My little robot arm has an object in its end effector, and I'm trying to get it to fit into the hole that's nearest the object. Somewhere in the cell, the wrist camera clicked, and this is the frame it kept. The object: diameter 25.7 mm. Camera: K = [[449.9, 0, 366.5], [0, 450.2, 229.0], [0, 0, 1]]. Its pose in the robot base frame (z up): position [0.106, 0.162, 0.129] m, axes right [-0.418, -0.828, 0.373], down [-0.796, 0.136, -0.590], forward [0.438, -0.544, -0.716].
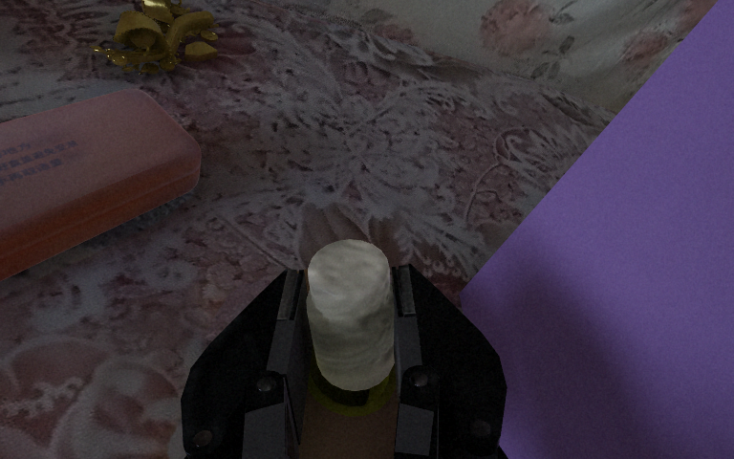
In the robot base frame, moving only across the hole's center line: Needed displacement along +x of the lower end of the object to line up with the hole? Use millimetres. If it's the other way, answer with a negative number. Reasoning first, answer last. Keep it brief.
Move right ≈ -0.4 mm, along [-0.45, -0.89, 0.00]
Move down in the image ≈ -0.3 mm, along [-0.89, 0.45, 0.00]
x: -0.4 × -0.45 + -0.3 × -0.89 = 0.4 mm
So: 0.4
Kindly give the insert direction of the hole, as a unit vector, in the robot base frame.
[0.00, 0.00, -1.00]
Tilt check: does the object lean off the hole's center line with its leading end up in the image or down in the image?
Down
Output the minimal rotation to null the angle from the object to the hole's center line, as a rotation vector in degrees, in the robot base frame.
[17, -18, 0]
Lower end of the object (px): [356, 356]
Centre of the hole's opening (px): [349, 361]
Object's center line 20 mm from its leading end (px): [353, 319]
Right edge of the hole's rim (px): [390, 368]
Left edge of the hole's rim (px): [307, 354]
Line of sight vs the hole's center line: 30°
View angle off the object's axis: 32°
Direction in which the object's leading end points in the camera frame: [0.03, 0.74, 0.67]
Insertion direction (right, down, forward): [-0.37, 0.59, 0.72]
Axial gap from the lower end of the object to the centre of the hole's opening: 5.2 mm
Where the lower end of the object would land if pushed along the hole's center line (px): [350, 362]
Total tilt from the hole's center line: 25°
